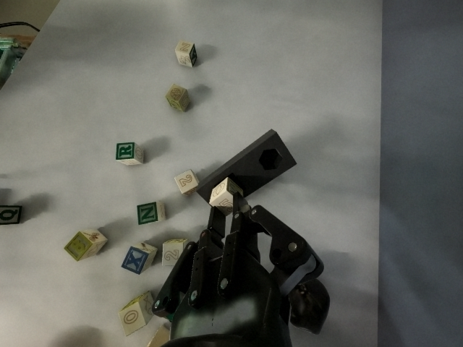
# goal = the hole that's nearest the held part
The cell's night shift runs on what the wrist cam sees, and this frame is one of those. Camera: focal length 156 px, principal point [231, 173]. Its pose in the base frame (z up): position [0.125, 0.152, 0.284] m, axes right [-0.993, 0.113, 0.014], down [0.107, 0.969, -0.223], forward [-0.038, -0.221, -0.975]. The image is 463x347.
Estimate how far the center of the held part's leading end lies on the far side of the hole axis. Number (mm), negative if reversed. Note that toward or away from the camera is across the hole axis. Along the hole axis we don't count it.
2.1
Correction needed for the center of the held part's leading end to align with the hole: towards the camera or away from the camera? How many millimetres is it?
towards, 2.1 mm
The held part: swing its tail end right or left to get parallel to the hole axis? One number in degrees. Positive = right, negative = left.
3
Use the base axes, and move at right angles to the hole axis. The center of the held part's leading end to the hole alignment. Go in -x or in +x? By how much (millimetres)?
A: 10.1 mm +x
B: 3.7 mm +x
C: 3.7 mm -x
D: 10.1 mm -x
C
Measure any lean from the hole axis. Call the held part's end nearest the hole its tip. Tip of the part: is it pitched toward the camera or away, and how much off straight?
Toward, 5°
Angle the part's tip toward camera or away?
away
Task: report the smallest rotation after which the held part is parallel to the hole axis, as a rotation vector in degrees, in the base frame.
[5, -3, 2]
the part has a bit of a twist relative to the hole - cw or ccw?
ccw
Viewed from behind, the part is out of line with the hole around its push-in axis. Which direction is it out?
Counterclockwise
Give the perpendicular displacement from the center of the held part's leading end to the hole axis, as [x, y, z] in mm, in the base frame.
[-3.7, -1.3, 1.3]
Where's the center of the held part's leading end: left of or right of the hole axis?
left
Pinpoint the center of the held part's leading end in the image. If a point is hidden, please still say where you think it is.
[227, 189]
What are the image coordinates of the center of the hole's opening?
[230, 187]
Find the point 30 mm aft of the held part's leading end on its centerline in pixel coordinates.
[226, 204]
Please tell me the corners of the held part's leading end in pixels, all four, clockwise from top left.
[212, 189], [227, 176], [243, 190], [227, 201]
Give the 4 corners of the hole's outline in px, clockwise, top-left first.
[213, 185], [232, 172], [246, 188], [228, 201]
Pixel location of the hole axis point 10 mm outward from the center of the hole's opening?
[230, 191]
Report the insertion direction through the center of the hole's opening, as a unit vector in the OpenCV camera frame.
[-0.01, -0.41, 0.91]
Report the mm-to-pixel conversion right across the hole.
0.7
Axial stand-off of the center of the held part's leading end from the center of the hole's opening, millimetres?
Hard to tell at this size: about 0 to 16 mm. A closer look would settle it.
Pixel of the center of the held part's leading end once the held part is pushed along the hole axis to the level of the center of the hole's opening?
[227, 188]
